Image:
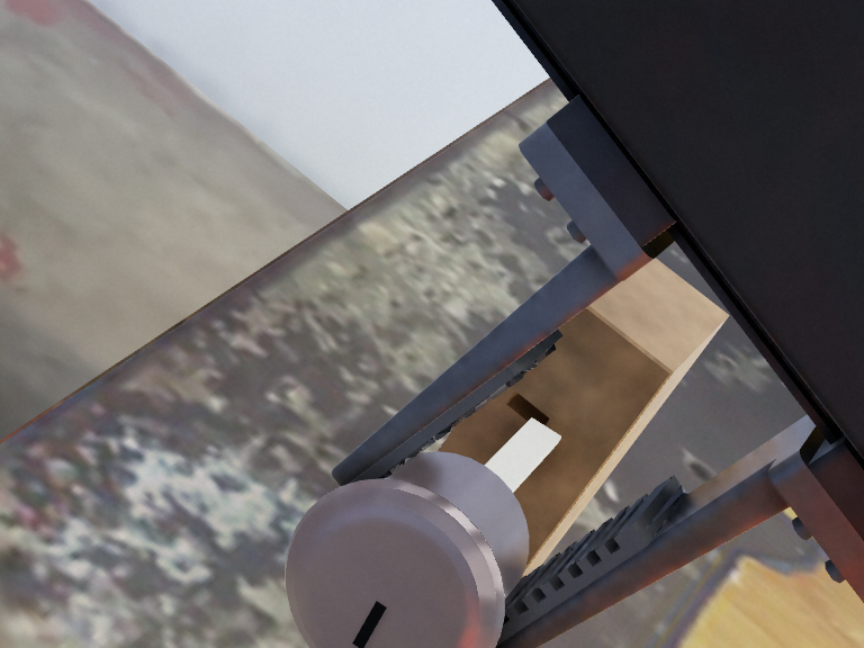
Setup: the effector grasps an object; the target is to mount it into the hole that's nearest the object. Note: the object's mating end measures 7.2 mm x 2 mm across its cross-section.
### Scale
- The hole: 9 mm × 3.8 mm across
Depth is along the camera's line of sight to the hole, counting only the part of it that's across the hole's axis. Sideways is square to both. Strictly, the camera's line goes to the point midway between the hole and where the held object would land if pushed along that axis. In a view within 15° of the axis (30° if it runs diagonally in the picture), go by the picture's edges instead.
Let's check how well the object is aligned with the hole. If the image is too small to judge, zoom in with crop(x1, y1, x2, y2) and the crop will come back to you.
crop(430, 330, 610, 510)
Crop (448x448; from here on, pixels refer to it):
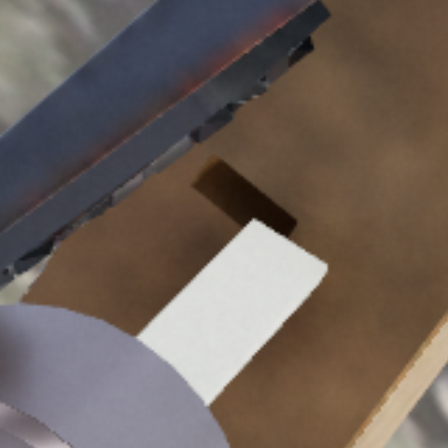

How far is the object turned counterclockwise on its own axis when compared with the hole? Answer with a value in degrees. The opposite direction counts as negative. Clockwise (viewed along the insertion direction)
5.6

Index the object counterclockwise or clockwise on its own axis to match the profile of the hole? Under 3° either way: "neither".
Clockwise

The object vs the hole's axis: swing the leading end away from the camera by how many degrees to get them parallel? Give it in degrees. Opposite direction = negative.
-7.7

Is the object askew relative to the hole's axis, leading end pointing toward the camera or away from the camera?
Away

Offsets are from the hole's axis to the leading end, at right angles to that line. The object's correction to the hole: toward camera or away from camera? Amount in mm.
Away from camera, 2 mm.

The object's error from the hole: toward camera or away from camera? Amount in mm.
Toward camera, 2 mm.

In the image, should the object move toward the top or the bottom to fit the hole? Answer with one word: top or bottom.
top

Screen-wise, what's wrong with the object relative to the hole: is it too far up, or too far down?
It's too far down on the screen.

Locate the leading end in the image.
[286, 251]

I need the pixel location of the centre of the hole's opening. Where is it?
[244, 203]

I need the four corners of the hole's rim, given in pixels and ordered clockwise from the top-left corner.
[212, 152], [299, 221], [275, 254], [189, 185]

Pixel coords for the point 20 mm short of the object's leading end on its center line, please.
[213, 328]

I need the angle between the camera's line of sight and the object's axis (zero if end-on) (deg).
23.9°

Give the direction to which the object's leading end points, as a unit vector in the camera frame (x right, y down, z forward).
[0.33, -0.25, 0.91]

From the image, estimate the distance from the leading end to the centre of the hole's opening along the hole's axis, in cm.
0.3 cm

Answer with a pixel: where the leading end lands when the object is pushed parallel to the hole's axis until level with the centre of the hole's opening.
[300, 237]

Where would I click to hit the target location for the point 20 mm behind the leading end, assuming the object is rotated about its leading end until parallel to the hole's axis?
[186, 344]
